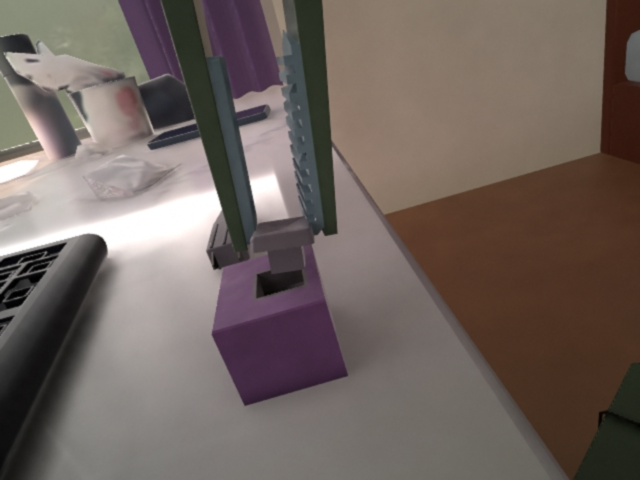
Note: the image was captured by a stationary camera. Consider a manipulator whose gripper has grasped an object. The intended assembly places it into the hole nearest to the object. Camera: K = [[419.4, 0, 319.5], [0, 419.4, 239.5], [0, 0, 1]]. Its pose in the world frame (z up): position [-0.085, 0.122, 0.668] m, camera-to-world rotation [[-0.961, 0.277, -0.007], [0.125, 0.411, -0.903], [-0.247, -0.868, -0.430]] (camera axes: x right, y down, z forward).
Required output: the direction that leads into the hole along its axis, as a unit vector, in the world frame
[0.00, 0.00, -1.00]
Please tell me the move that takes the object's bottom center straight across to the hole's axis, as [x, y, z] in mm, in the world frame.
[4.2, -4.3, 0.0]
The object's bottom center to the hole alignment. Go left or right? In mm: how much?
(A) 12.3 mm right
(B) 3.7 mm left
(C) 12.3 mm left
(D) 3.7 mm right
B
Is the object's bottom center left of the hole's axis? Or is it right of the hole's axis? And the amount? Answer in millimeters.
Right, 3.7 mm
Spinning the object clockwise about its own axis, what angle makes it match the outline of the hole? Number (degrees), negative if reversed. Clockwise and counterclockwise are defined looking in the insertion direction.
-4
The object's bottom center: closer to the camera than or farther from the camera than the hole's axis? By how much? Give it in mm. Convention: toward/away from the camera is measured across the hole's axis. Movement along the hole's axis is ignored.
Closer, 4.8 mm
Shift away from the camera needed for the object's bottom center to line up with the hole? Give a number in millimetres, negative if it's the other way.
4.8
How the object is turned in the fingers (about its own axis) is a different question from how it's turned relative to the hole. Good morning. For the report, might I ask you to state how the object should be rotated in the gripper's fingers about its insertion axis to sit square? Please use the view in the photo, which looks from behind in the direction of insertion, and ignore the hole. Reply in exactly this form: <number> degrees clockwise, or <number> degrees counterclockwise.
7 degrees counterclockwise
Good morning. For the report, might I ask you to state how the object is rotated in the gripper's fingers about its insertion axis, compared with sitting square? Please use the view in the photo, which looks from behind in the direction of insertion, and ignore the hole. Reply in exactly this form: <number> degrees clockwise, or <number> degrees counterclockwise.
7 degrees clockwise
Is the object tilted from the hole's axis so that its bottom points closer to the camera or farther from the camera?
Closer
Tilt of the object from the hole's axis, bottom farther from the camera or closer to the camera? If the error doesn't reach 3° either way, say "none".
Closer
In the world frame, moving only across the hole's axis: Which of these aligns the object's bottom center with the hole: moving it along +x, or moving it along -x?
+x
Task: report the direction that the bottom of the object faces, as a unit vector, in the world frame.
[0.12, 0.16, -0.98]
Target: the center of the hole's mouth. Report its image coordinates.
(279, 279)
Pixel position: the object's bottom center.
(289, 266)
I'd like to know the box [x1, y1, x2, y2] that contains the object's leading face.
[271, 258, 305, 274]
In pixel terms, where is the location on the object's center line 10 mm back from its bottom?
(282, 230)
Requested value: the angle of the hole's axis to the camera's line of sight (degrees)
61°
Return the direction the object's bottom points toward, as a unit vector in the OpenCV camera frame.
[0.15, 0.95, 0.27]
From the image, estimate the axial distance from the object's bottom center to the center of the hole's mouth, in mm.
5.5 mm
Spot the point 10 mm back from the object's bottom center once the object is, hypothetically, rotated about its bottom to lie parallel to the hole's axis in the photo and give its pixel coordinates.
(278, 233)
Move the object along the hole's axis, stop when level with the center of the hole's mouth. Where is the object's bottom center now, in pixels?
(294, 282)
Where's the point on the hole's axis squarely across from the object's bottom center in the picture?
(273, 262)
